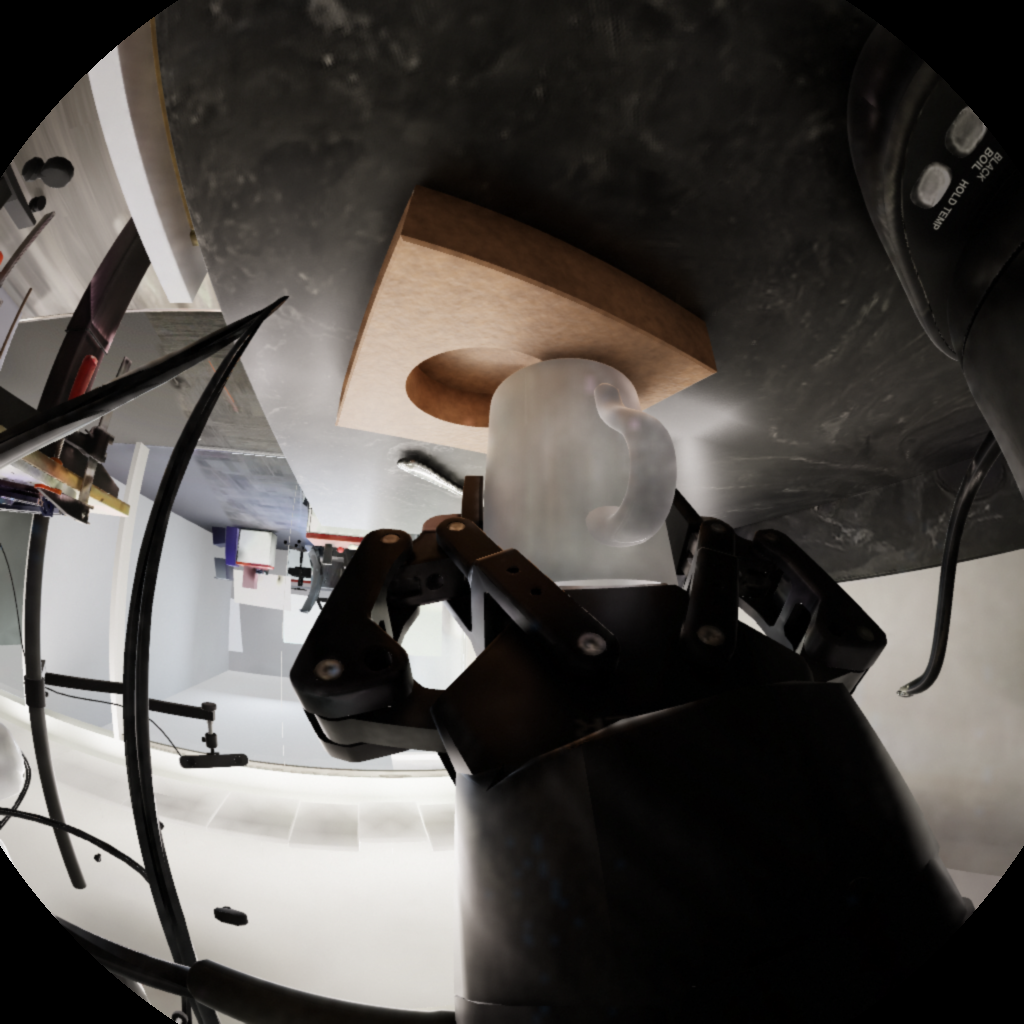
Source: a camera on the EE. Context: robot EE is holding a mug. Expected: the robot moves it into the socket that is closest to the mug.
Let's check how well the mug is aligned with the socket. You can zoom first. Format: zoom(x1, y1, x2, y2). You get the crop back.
zoom(280, 230, 820, 770)
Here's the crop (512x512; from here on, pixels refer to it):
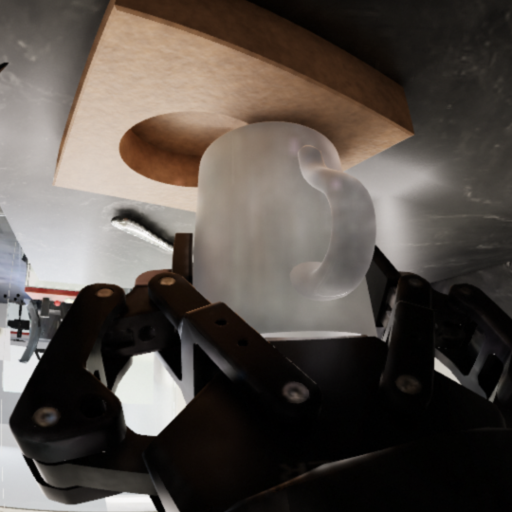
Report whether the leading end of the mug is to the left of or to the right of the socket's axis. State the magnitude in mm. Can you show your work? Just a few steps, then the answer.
Leading end at (269, 165), socket at (195, 155)
Gap along the axis ≈ 4.5 mm
Pushed straight in, it lands at (269, 157)
Its miss has a component of 74.0 px to the right
Scale that way ≈ 2.17 px/mm
Offset = 74.0 / 2.17 = 34.1 mm
Answer: right, 34.1 mm
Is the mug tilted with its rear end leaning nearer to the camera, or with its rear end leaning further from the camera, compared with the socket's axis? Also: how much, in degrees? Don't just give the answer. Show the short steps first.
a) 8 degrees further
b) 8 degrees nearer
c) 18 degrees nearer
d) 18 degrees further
Leading end at (269, 165)
50 mm back along its center line: (277, 266)
If it were straight, that would be at (272, 271)
The difference has a component of 4.4 px nearer to the camera
At about 0.61 px/mm, that's 4.4 / 0.61 = 7.2 mm
Its rear end leans asin(7.2 / 50) = 8° that way, so its leading end points further from the camera
Answer: b
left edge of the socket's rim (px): (121, 157)
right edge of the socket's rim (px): (272, 156)
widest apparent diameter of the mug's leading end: 138 px
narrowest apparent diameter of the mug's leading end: 81 px
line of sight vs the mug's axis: 54 degrees
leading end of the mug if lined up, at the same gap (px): (194, 164)
